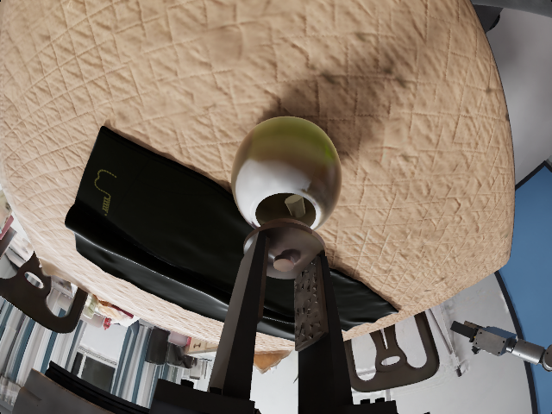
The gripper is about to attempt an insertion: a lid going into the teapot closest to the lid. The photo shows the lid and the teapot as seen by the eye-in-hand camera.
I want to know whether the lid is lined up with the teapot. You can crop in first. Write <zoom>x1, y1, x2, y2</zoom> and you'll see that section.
<zoom>230, 180, 370, 320</zoom>
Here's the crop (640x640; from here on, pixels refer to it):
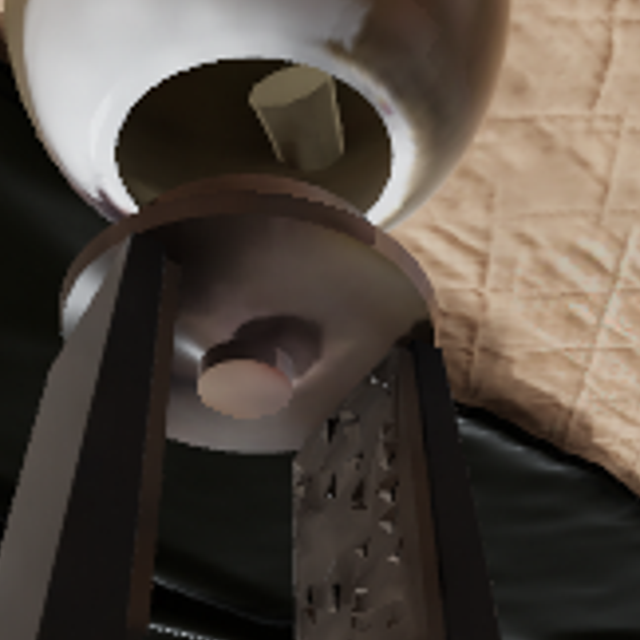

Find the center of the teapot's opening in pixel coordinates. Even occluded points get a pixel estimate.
(253, 164)

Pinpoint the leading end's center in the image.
(252, 279)

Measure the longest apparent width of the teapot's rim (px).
278

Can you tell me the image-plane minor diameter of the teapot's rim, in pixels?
196

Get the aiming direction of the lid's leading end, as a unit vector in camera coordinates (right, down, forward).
[0.07, -0.62, 0.78]

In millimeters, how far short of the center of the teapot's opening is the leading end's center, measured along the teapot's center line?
23 mm

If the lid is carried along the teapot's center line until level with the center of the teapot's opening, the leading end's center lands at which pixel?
(255, 150)

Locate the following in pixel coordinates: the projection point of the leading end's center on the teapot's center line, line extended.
(250, 292)

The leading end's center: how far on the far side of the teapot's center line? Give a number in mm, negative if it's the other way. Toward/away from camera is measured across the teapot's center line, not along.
-3

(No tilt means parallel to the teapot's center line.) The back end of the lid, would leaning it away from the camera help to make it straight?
Yes

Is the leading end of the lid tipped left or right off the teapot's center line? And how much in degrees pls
1° right
